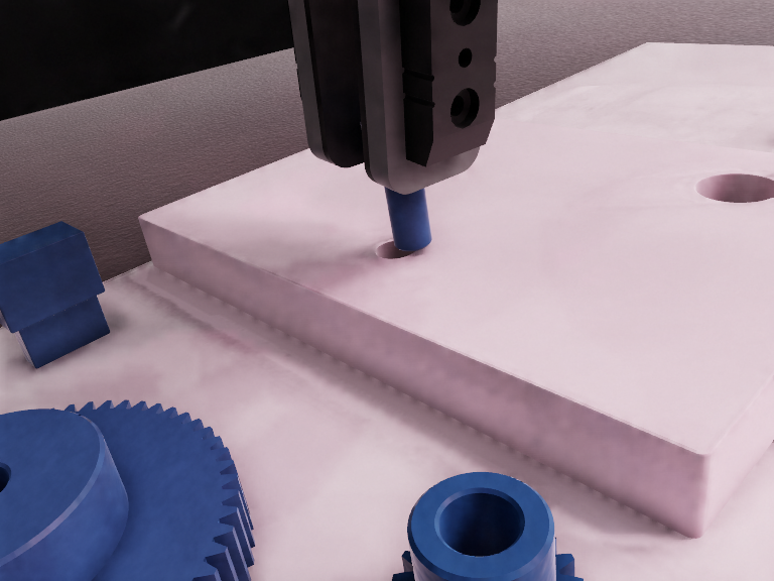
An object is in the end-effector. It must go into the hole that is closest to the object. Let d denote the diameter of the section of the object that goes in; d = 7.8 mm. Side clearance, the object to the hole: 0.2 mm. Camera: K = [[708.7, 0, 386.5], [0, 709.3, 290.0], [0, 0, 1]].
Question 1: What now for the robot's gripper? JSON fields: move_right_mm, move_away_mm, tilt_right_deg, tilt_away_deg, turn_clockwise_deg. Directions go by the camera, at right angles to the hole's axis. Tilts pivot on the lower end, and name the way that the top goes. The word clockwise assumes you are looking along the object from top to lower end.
{"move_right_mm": -3.6, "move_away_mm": 1.2, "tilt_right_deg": 2, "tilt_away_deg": 2, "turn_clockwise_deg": 0}
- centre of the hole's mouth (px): (396, 248)
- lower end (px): (413, 243)
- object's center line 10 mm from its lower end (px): (406, 198)
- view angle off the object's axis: 63°
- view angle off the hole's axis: 65°
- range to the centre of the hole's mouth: 14.6 cm
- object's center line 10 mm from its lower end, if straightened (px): (407, 197)
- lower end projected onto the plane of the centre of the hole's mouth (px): (414, 248)
